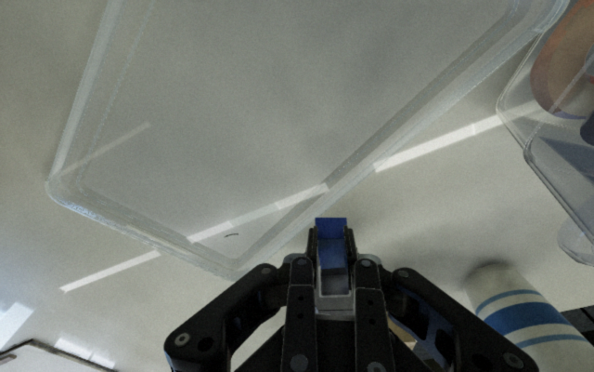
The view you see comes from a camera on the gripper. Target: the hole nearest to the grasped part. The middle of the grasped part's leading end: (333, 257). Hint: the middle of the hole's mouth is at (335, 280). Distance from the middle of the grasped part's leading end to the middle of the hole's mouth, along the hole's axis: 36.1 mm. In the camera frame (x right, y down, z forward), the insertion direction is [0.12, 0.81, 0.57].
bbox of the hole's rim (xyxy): [320, 266, 349, 295]
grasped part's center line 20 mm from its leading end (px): (332, 236)
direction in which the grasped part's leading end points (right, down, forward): [0.11, 0.89, 0.44]
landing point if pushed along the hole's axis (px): (334, 285)

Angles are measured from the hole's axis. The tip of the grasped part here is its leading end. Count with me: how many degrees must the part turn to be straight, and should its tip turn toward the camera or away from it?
9 degrees, away from the camera.

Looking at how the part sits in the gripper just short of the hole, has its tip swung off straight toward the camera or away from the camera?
Its tip has swung 9° toward the camera.

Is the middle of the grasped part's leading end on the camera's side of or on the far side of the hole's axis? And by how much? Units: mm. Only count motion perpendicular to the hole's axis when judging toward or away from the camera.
5.1 mm to the camera's side

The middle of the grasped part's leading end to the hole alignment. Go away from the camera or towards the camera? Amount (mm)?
5.1 mm away

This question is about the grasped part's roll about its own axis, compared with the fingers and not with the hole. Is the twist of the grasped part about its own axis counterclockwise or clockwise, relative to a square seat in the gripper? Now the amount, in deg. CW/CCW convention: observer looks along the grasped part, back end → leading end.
4 degrees counterclockwise

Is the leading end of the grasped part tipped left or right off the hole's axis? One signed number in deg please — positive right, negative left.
1
